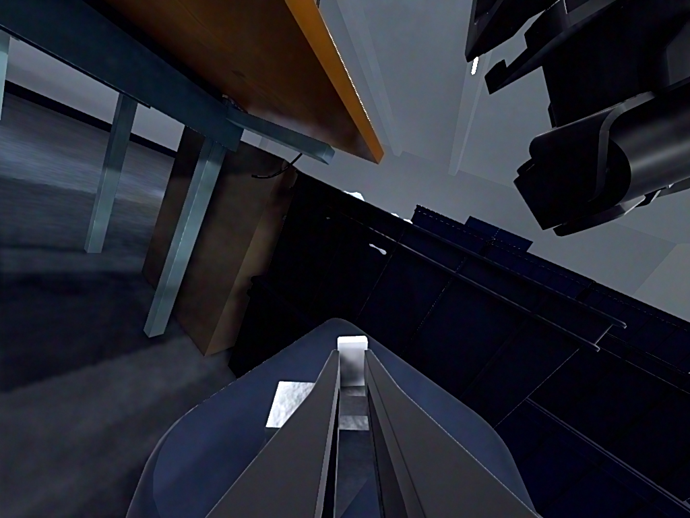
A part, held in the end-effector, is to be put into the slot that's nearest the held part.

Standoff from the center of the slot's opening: 0.26 cm
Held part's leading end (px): (352, 382)
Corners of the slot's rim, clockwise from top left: (332, 395), (370, 396), (372, 416), (331, 414)

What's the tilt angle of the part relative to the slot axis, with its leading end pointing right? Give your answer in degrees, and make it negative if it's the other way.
5.7

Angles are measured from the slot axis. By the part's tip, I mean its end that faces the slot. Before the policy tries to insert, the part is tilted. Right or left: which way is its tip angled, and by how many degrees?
Right, 5.7 degrees
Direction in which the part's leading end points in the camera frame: [0.02, 0.94, 0.34]
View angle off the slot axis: 30.2°

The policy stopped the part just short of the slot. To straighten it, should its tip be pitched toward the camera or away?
Its tip should be pitched away from the camera.
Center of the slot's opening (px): (351, 405)

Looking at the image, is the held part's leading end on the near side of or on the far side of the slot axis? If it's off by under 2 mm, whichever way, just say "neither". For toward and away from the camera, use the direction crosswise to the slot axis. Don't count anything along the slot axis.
Far side
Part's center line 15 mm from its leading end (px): (352, 360)
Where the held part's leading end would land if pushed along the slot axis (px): (352, 385)
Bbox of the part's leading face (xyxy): [339, 378, 366, 386]
